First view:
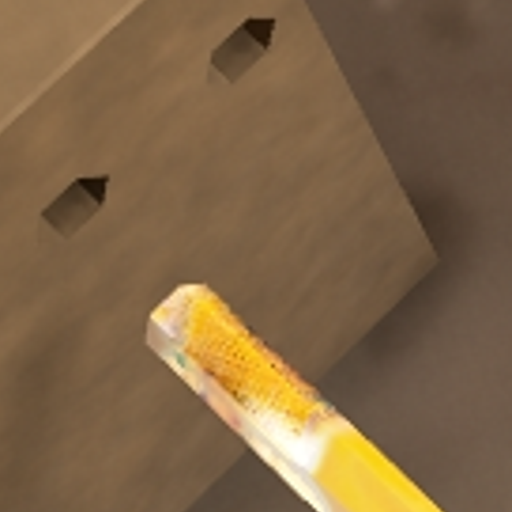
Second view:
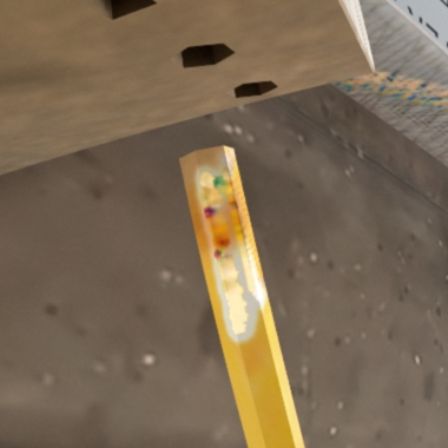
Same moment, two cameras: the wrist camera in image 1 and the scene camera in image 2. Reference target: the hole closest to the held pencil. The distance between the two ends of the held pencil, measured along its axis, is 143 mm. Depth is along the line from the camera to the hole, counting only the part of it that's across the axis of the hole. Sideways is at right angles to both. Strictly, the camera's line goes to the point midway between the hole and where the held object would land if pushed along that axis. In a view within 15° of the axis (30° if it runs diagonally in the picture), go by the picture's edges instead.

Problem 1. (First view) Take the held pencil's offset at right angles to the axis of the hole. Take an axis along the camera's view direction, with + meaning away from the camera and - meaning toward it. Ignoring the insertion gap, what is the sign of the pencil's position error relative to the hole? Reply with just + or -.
+
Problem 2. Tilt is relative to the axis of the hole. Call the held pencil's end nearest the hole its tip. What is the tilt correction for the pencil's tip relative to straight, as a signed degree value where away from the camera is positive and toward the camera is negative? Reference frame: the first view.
-2.9°
